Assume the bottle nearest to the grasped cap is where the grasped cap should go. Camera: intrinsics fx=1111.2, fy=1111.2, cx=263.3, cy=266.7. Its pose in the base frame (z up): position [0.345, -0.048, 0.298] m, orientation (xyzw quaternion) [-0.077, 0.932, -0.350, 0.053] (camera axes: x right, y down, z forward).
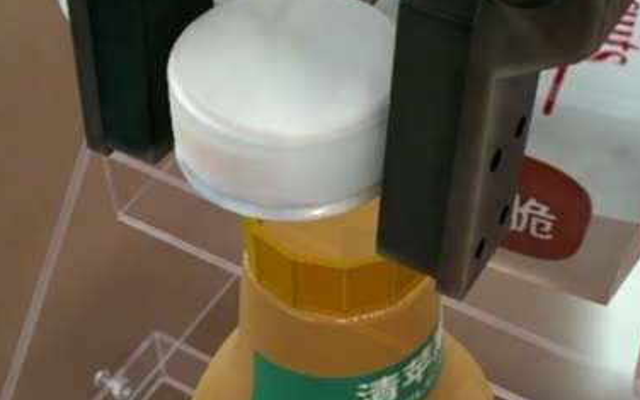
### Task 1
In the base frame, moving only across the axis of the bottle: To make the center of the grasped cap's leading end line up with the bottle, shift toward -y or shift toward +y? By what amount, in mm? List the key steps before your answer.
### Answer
Move to the right ≈ 7.6 mm, along [-0.99, -0.16, 0.00]
Move further from the camera ≈ -4.6 mm, along [0.16, -0.99, 0.00]
y: 7.6 × -0.16 + -4.6 × -0.99 = 3.3 mm
=> +y, 3.3 mm
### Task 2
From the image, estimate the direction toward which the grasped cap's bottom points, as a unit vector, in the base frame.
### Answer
[0.00, 0.01, -1.00]
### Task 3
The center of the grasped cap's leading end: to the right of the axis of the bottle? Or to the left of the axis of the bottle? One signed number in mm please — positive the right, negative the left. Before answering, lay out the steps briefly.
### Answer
Bottom at [293, 139], bottle at [339, 194]
Gap along the axis ≈ 8.4 mm
Pushed straight on, it lands at [294, 175]
Its miss has a component of 45.1 px to the left
Scale that way ≈ 5.92 px/mm
Offset = 45.1 / 5.92 = 7.6 mm
=> -7.6
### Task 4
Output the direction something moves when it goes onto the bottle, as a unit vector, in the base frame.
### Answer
[0.00, 0.00, -1.00]
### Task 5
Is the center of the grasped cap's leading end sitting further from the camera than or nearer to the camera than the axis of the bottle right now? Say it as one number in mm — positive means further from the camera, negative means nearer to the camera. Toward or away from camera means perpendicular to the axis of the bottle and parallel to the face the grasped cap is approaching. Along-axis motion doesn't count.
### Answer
4.6
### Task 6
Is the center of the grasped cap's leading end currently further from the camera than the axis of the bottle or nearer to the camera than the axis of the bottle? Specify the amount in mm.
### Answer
Further, 4.6 mm
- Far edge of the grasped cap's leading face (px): [293, 65]
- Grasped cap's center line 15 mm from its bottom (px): [290, 66]
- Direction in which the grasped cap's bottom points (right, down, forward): [0.04, 0.67, 0.74]
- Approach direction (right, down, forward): [0.05, 0.66, 0.75]
